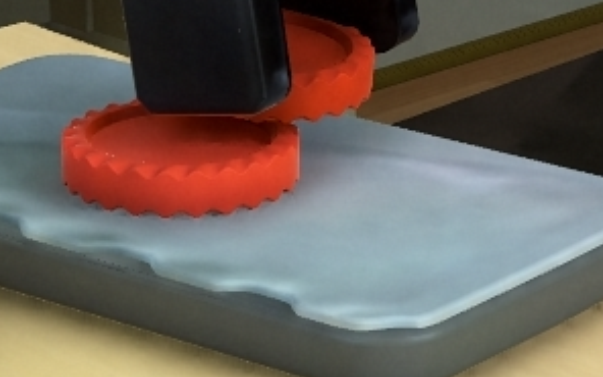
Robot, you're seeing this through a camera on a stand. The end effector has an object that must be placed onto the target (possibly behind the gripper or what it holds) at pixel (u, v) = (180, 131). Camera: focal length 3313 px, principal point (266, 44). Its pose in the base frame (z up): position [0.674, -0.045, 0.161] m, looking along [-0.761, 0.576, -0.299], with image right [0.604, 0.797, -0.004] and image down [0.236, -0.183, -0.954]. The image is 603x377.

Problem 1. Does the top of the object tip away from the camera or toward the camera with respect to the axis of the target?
toward
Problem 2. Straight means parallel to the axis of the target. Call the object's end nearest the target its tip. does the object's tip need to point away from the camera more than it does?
no
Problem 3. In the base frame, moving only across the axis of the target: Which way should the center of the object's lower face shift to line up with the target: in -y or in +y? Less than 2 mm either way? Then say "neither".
-y
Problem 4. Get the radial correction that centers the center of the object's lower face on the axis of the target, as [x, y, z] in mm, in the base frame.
[4.7, -16.2, 0.0]
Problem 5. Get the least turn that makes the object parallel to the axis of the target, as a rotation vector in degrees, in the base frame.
[2, -4, 0]
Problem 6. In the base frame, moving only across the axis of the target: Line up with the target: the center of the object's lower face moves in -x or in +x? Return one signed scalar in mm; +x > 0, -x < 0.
5
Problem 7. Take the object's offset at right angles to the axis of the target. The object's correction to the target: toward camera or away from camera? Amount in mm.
Toward camera, 13 mm.
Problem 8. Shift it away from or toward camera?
Toward
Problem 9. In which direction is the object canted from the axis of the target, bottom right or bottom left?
left
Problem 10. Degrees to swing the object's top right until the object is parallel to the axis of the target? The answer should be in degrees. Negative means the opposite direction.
-4
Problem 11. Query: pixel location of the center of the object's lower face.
(255, 83)
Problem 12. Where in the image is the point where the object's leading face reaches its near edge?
(257, 124)
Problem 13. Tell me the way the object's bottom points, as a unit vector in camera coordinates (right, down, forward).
[-0.07, 0.94, 0.33]
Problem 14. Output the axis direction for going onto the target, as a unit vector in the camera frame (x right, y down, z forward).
[0.00, 0.95, 0.30]
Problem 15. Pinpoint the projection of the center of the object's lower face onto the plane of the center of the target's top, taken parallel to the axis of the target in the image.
(256, 99)
